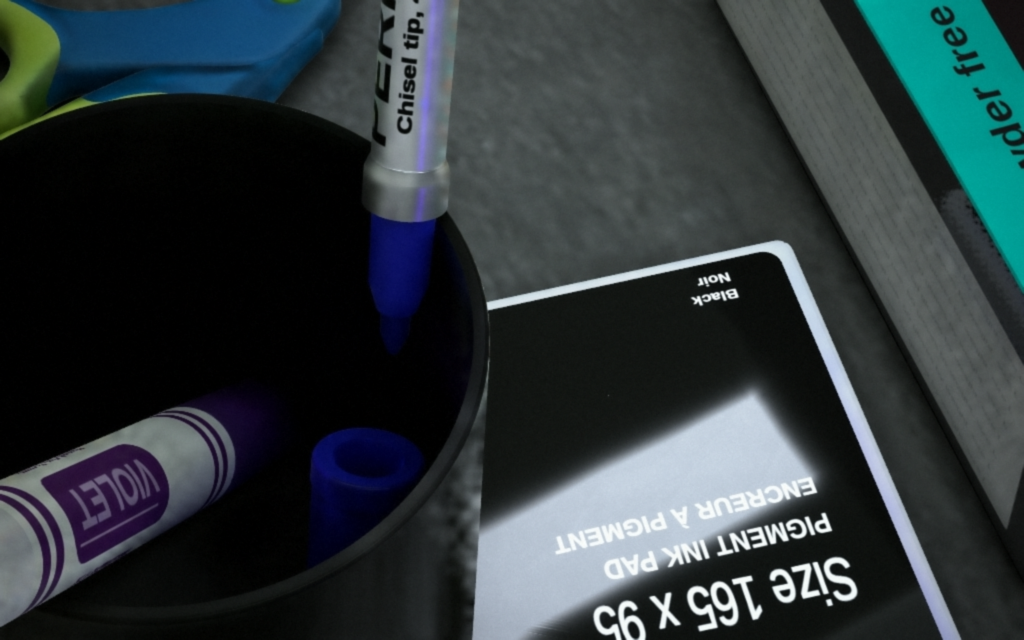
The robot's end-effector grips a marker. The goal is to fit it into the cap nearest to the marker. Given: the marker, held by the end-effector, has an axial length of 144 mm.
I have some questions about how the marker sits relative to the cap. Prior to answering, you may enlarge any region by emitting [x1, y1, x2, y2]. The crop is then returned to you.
[210, 200, 650, 640]
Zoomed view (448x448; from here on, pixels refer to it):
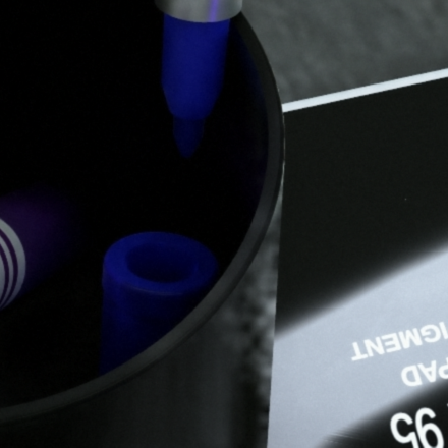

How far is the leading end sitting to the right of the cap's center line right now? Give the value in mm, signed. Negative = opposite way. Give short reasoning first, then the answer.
Leading end at [186, 154], cap at [161, 261]
Gap along the axis ≈ 15.7 mm
Pushed straight in, it lands at [177, 251]
Its miss has a component of 14.6 px to the right
Scale that way ≈ 7.22 px/mm
Offset = 14.6 / 7.22 = 2.0 mm
Final answer: 2.0

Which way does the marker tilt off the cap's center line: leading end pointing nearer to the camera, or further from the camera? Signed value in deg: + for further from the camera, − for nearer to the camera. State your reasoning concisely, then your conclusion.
If it were straight, the marker would be seen about 60° from end-on
It's seen about 61° from end-on
Its tail end leans 61 - 60 = 1° further from the camera, so its leading end points nearer to the camera
Final answer: -1

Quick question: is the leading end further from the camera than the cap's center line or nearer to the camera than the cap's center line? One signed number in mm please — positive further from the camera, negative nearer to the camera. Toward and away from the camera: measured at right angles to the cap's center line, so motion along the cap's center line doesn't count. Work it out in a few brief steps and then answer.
Leading end at [186, 154], cap at [161, 261]
Gap along the axis ≈ 15.7 mm
Pushed straight in, it lands at [177, 251]
Its miss has a component of 11.6 px further from the camera
Scale that way ≈ 3.92 px/mm
Offset = 11.6 / 3.92 = 3.0 mm
Final answer: 3.0

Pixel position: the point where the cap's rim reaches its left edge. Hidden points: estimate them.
[127, 258]

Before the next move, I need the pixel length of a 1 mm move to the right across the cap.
7.3

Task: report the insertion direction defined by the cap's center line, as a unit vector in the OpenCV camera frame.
[-0.10, 0.87, 0.49]
